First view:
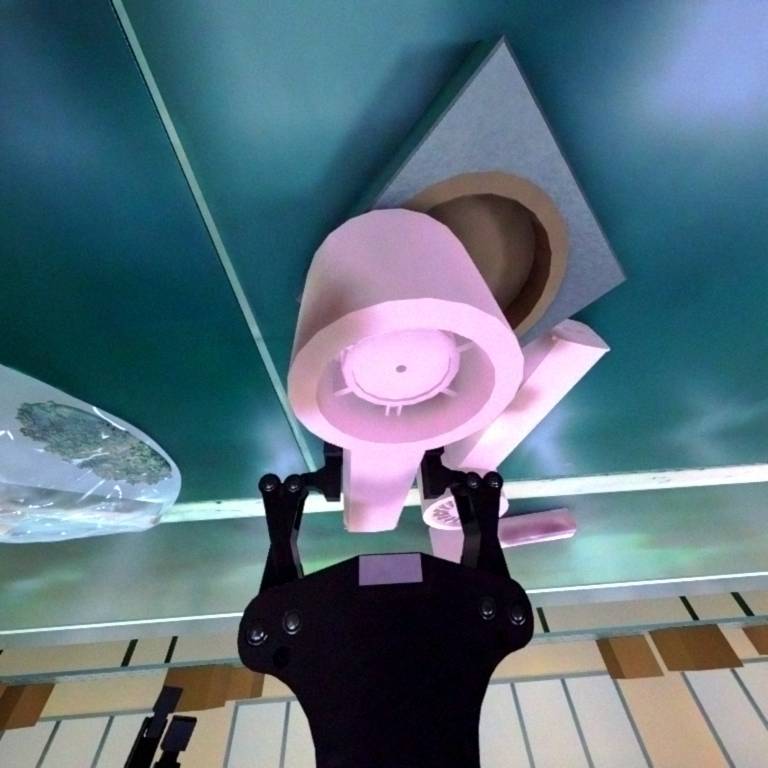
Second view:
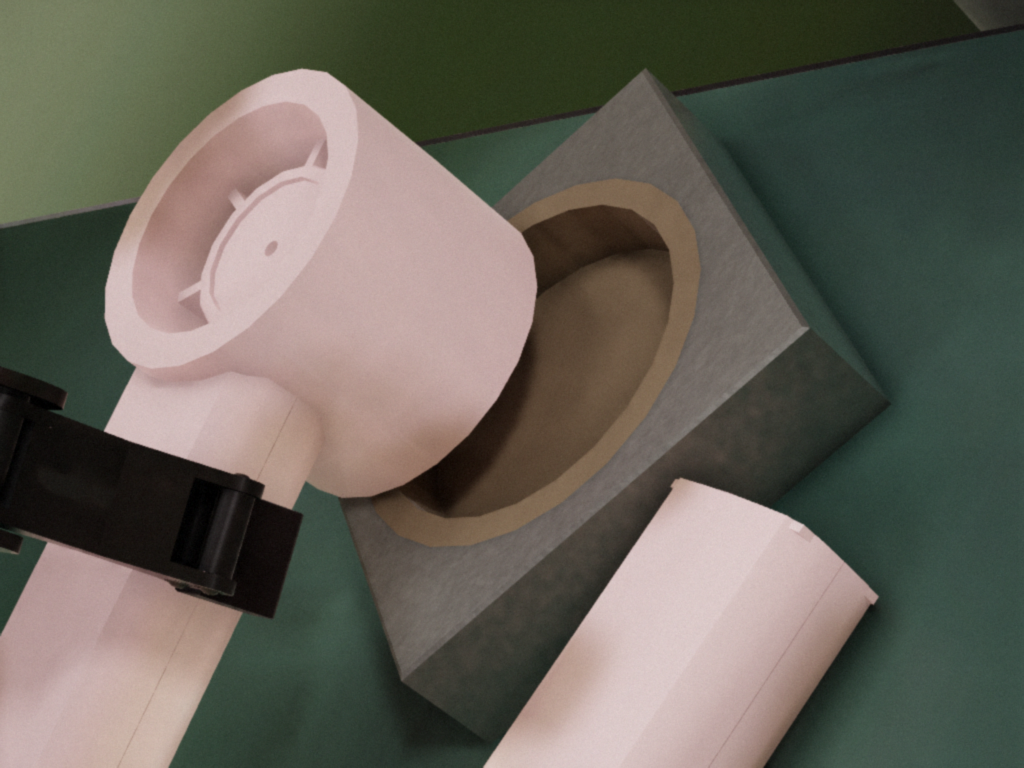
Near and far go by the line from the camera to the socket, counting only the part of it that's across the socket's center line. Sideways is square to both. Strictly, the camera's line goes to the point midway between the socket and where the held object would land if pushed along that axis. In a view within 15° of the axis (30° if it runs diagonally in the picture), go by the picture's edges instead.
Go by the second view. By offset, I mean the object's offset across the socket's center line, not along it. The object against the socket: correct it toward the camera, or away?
toward the camera
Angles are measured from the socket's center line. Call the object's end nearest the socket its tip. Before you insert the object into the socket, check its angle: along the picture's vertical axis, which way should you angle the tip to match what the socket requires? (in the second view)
Down
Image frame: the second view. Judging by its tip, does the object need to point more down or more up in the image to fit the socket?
down
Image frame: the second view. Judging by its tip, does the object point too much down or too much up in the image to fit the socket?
up
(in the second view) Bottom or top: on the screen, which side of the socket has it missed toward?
bottom
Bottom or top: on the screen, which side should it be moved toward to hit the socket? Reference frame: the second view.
top
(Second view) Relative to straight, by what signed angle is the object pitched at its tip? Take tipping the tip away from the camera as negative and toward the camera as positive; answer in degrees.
-2°
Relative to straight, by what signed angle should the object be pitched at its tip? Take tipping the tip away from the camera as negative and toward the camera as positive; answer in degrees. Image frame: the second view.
+2°
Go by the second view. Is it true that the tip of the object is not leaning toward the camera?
Yes
